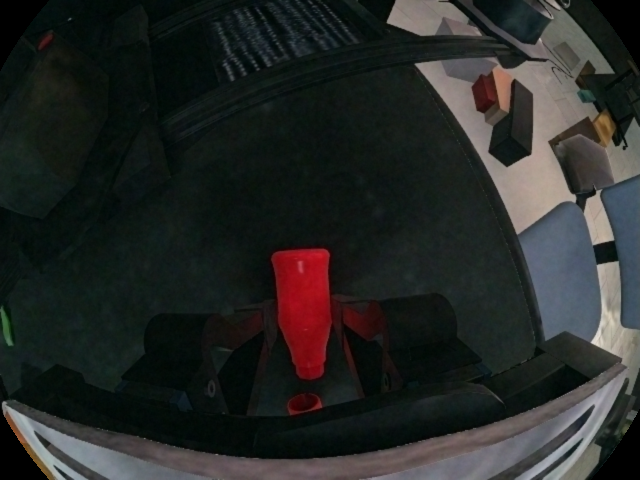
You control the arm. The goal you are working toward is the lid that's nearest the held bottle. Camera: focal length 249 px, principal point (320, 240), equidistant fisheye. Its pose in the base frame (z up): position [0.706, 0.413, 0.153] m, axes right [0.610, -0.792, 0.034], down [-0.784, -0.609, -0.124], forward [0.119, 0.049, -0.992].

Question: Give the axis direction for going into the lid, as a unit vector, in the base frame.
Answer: [-0.64, -0.76, -0.12]
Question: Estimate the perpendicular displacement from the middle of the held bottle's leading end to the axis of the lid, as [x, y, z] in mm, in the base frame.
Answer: [-6.9, 5.8, 0.3]
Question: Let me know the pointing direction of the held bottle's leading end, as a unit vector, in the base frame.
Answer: [-0.74, -0.66, -0.13]
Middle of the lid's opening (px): (303, 402)
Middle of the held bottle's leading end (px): (310, 372)
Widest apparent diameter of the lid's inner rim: 28 px
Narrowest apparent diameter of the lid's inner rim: 16 px
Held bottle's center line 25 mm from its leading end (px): (306, 334)
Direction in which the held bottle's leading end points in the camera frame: [0.07, 1.00, 0.01]
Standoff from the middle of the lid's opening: 20.6 mm
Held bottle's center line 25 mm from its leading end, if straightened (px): (300, 335)
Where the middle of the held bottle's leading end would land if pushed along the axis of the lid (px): (317, 399)
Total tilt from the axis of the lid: 8°
